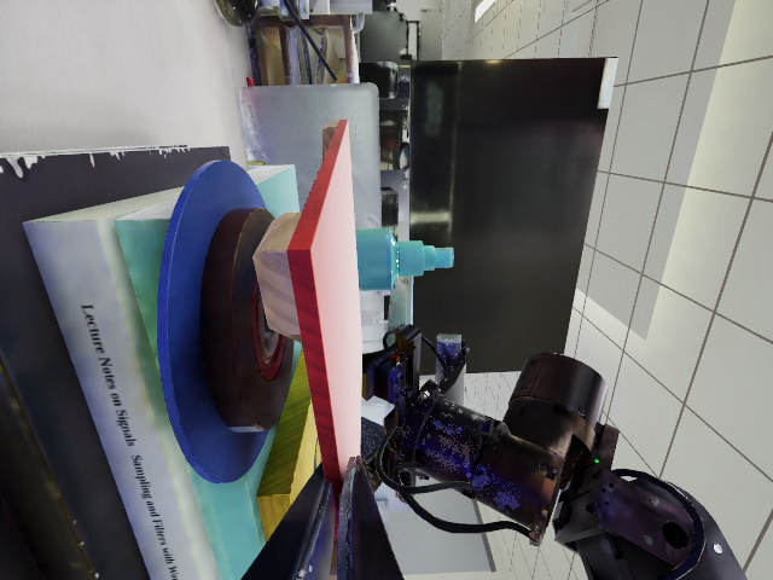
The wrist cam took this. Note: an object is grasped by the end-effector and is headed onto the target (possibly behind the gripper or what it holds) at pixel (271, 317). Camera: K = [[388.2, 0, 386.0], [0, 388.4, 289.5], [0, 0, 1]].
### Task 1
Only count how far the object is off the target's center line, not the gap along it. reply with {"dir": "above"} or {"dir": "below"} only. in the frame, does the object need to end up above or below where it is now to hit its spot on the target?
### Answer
{"dir": "above"}
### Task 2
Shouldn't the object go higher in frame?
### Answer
Yes
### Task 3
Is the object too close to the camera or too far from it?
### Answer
Too close
